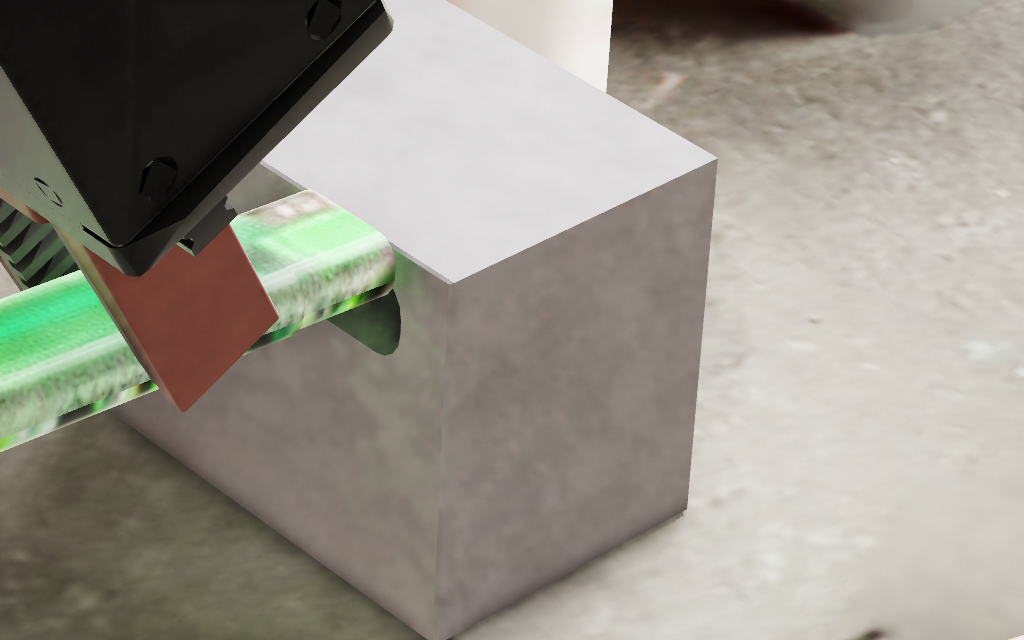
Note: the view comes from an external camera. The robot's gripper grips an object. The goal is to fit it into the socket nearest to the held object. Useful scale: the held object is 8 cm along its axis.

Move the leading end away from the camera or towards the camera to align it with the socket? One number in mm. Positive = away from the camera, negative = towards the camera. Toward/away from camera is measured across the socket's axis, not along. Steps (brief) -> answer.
Leading end at (345, 242), socket at (341, 288)
Gap along the axis ≈ 1.5 mm
Pushed straight in, it lands at (352, 238)
Its miss has a component of 31.1 px towards the camera
Scale that way ≈ 3.83 px/mm
Offset = 31.1 / 3.83 = 8.1 mm
Answer: +8.1
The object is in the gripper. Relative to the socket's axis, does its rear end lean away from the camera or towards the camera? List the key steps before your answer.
If it were straight, the object would be seen about 56° from end-on
It's seen about 54° from end-on
Its rear end leans 56 - 54 = 2° towards the camera, so its leading end points away from the camera
Answer: Towards
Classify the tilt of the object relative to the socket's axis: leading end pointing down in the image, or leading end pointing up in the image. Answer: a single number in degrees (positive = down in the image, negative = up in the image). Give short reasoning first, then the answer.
Leading end at (345, 242)
50 mm back along its center line: (71, 347)
If it were straight, that would be at (71, 366)
The difference has a component of 17.7 px up in the image
At about 7.26 px/mm, that's 17.7 / 7.26 = 2.4 mm
Its rear end leans asin(2.4 / 50) = 3° that way, so its leading end points down in the image
Answer: +3
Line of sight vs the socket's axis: 56°
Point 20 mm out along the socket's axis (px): (236, 337)
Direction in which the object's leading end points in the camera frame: [0.73, -0.30, 0.62]
